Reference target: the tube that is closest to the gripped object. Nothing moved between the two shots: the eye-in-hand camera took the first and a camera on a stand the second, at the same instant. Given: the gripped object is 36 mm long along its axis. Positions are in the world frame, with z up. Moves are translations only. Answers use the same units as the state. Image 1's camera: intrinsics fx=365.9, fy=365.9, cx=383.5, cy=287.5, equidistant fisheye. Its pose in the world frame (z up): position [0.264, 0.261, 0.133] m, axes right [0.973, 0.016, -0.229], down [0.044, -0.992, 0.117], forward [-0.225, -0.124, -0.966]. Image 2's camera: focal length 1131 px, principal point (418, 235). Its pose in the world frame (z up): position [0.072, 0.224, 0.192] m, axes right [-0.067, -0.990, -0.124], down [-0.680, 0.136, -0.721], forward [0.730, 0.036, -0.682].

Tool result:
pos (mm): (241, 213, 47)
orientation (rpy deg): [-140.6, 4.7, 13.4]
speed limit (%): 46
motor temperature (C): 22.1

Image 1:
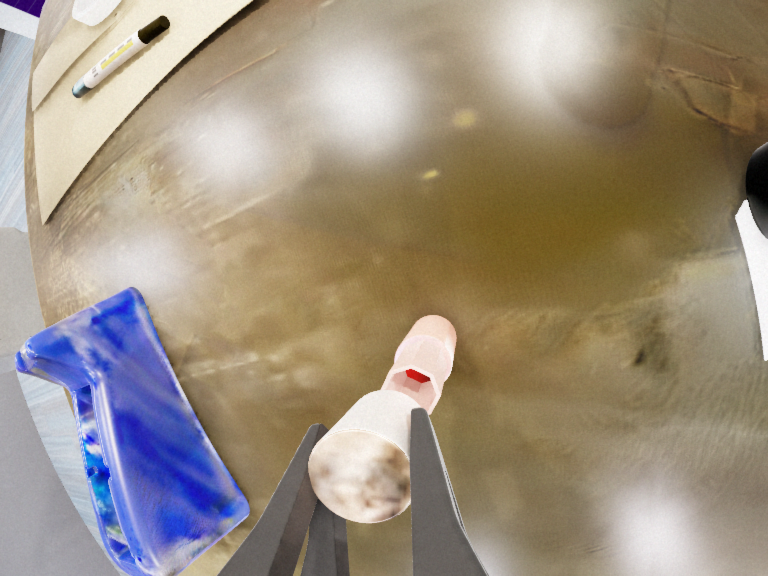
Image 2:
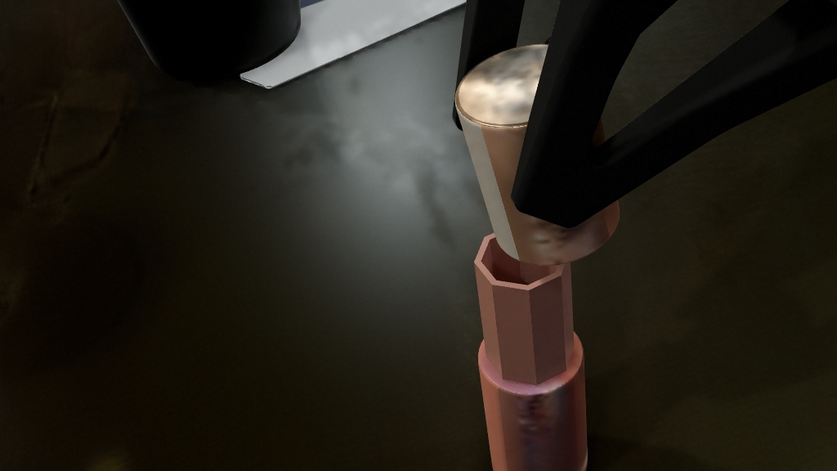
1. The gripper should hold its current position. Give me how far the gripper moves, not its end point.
(0, 0, 0)
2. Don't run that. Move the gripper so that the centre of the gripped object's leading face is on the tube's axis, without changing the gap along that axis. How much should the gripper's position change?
(5, 8, 0)
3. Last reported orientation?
[-140.6, 4.7, 13.4]
